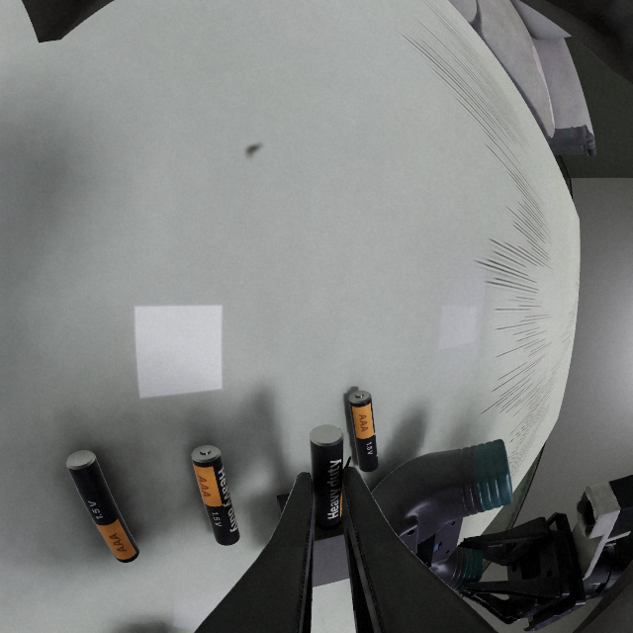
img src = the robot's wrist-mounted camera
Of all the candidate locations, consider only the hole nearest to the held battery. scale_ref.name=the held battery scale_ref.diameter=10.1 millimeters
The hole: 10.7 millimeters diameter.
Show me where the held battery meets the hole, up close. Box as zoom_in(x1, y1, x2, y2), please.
zoom_in(260, 410, 390, 540)
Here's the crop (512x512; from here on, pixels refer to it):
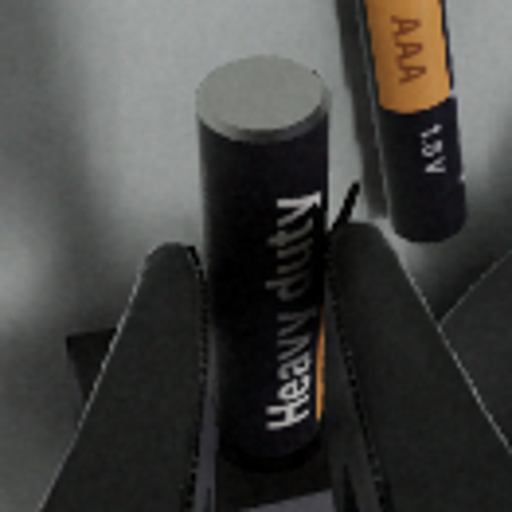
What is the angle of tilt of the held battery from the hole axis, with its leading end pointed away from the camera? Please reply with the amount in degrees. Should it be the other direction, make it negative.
9
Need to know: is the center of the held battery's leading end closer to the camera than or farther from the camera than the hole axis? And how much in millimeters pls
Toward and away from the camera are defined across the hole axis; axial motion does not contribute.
0 mm
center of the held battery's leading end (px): (268, 424)
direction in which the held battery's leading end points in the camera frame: [0.03, 0.95, 0.32]
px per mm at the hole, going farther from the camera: 7.0
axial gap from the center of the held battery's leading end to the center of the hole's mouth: 1 mm
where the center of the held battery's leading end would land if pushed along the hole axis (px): (268, 433)
